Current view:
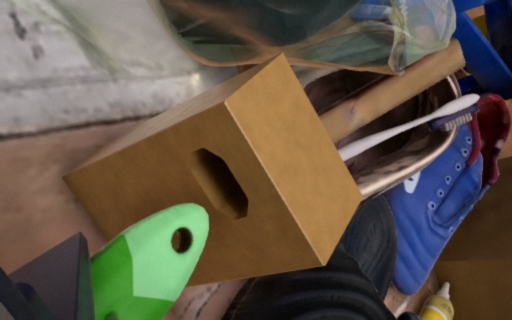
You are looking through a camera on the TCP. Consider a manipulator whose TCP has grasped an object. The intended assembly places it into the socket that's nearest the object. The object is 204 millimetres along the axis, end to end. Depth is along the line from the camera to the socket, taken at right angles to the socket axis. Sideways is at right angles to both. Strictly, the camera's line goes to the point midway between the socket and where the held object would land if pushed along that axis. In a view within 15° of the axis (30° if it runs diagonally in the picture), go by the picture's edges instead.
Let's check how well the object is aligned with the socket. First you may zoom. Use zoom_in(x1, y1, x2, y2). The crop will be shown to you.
zoom_in(60, 40, 340, 320)
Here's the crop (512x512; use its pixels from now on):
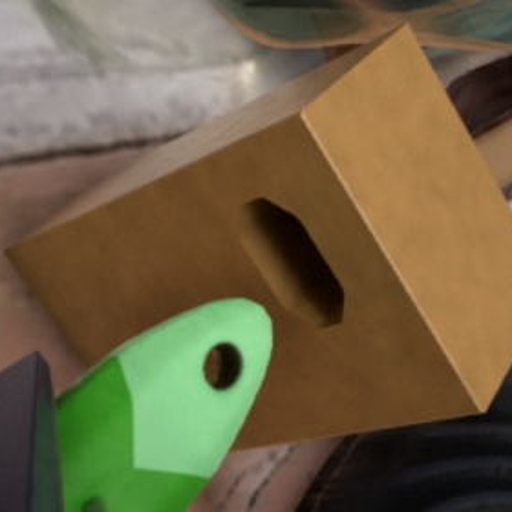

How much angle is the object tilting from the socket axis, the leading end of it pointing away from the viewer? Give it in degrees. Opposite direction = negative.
-7

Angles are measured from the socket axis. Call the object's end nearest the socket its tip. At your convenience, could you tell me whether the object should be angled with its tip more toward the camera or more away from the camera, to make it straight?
Away

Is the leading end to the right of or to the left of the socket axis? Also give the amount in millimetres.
1.8 mm right

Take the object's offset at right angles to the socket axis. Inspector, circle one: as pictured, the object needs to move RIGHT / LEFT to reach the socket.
Left
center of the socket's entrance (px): (291, 264)
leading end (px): (259, 312)
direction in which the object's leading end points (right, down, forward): [0.52, -0.55, 0.65]
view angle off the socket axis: 47°
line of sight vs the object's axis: 57°
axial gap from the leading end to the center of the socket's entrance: 14.1 mm
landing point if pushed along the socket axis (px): (298, 270)
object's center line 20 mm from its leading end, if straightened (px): (196, 381)
